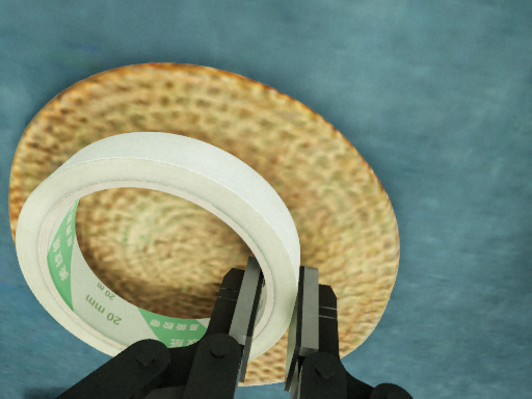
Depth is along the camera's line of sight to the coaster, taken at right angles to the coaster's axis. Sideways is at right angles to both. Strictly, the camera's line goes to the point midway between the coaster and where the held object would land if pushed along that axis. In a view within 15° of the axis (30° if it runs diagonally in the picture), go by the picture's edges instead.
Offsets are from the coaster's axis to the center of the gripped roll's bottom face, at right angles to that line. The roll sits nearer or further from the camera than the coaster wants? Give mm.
Nearer, 8.2 mm.

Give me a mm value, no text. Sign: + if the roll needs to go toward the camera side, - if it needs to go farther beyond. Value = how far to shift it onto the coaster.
-8.2

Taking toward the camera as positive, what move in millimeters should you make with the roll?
-8.2 mm

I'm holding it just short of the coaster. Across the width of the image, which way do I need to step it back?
To the right.
